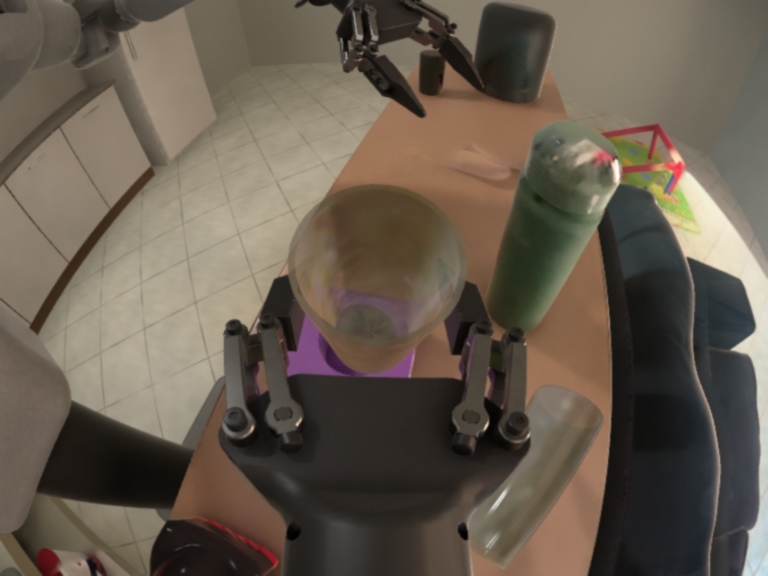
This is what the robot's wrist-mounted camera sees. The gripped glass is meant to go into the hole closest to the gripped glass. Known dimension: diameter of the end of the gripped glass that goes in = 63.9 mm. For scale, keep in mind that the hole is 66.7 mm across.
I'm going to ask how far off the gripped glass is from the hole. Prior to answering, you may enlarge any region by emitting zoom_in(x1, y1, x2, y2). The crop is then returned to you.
zoom_in(220, 70, 590, 440)
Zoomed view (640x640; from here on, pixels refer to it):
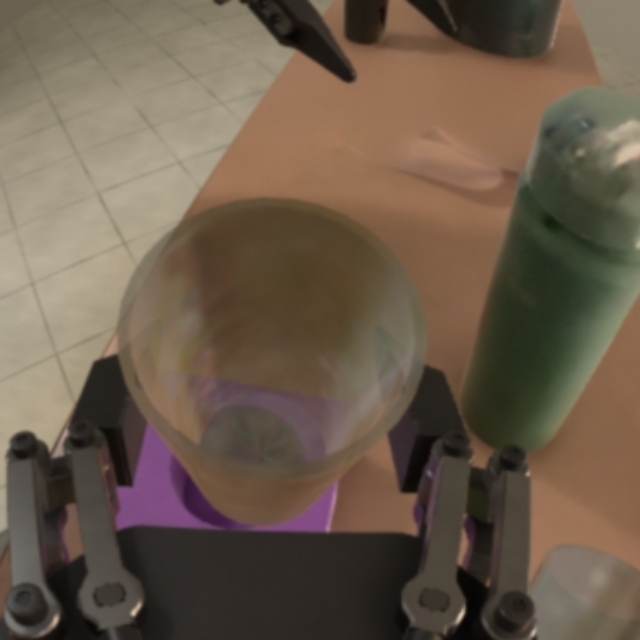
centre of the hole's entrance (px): [237, 464]
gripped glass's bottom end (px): [262, 457]
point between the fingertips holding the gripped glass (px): [268, 325]
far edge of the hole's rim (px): [228, 405]
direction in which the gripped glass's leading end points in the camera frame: [-0.05, 0.36, 0.93]
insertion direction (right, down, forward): [0.03, 0.56, 0.83]
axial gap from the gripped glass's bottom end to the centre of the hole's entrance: 20.3 mm
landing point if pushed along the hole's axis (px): [264, 476]
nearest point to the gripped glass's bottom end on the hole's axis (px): [233, 444]

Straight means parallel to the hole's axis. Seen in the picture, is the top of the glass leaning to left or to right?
right

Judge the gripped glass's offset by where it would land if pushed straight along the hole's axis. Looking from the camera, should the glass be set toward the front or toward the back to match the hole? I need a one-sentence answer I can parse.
It should be set toward the back.

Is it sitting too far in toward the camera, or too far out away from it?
Too far in toward the camera

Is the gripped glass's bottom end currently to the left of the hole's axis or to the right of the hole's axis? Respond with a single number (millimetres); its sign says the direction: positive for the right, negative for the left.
11.5

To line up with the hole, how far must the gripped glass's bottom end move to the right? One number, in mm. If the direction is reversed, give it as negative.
-11.5

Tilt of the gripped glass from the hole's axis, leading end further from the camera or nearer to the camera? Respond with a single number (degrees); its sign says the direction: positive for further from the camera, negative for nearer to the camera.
13.6

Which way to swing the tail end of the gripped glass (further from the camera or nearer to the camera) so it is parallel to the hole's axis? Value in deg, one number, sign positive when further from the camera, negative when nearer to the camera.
13.6
